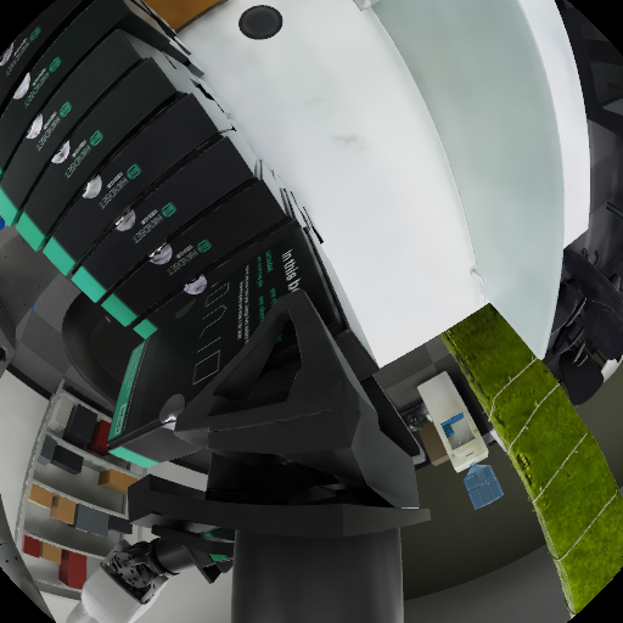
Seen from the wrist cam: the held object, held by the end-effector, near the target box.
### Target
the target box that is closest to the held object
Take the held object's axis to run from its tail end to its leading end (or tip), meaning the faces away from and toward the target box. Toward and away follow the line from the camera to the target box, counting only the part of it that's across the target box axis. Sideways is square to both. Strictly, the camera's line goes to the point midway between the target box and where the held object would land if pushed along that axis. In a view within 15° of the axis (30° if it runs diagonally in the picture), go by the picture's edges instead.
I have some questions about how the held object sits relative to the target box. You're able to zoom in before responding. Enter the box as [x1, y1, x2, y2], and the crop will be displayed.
[80, 50, 460, 430]
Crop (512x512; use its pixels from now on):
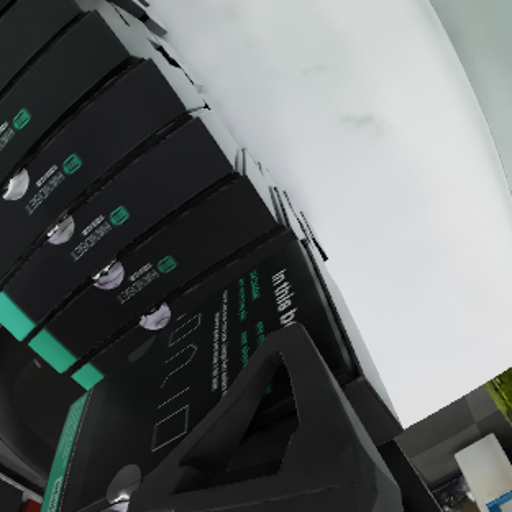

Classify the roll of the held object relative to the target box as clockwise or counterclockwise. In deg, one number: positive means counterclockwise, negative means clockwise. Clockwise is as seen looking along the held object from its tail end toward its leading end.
+3

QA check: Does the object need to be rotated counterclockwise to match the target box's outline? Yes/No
No

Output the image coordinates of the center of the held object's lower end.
(182, 351)

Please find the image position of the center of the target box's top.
(175, 327)

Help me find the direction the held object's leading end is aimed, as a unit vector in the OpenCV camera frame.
[-0.18, -0.63, 0.76]

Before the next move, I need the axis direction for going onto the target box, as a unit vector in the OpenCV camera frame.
[-0.17, -0.63, 0.76]

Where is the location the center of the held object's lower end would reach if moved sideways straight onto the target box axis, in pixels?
(170, 351)

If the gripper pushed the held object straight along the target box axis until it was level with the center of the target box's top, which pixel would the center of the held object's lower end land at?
(186, 327)
